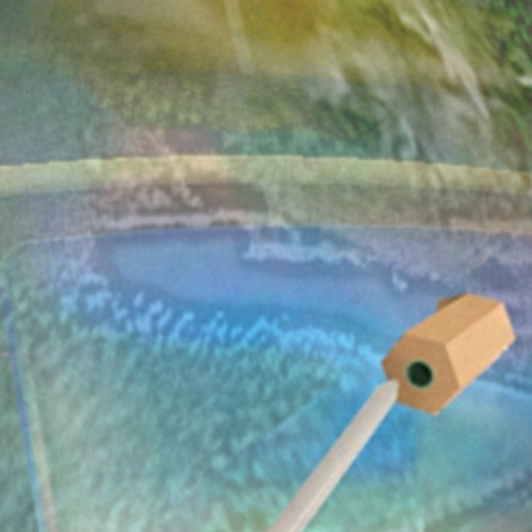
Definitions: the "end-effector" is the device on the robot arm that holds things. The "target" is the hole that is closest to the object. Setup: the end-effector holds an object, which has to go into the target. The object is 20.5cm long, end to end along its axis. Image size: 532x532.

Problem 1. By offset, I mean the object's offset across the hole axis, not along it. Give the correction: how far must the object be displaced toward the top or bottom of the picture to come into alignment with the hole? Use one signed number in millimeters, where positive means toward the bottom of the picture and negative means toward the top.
-3.5 mm
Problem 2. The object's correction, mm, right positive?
5.4 mm
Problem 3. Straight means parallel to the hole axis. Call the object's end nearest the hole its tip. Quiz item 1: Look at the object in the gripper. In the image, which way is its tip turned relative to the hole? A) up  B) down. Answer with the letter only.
A
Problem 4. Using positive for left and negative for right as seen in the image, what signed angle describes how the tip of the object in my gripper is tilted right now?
4°
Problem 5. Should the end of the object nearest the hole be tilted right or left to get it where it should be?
right
